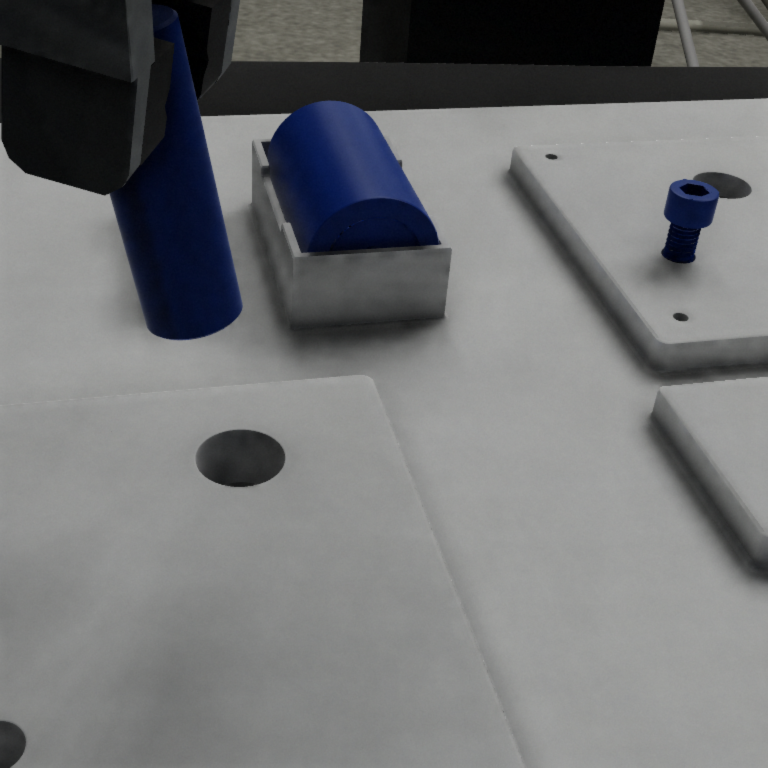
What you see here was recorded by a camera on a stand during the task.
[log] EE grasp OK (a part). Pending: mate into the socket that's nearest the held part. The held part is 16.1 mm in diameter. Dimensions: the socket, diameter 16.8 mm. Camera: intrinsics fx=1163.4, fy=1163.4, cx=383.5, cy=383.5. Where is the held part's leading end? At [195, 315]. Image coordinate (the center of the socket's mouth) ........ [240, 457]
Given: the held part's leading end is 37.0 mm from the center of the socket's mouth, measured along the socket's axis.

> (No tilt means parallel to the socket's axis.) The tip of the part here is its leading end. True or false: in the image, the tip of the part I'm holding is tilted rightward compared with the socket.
True
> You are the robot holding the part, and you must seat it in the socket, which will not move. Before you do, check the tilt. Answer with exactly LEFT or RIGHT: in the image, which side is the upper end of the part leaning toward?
LEFT
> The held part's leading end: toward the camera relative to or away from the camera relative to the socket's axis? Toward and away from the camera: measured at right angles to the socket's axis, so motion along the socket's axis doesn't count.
toward
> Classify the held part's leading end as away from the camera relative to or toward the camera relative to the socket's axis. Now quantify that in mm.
toward, 7.7 mm
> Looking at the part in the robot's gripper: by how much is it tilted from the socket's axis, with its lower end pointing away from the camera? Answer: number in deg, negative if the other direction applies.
-3
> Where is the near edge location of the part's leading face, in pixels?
[194, 340]
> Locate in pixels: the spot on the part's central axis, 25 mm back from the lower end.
[160, 176]
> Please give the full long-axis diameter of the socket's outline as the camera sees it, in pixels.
89 px
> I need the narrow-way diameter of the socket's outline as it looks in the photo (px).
56 px
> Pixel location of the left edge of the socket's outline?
[195, 458]
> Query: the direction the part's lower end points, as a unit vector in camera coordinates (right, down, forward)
[0.13, 0.82, 0.55]
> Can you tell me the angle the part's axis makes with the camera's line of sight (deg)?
61°
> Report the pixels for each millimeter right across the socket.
5.3
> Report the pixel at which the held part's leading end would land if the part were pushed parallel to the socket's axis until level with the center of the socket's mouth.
[200, 485]
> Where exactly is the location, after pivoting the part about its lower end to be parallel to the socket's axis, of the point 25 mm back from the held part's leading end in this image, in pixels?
[190, 178]
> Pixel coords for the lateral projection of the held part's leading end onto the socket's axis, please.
[239, 291]
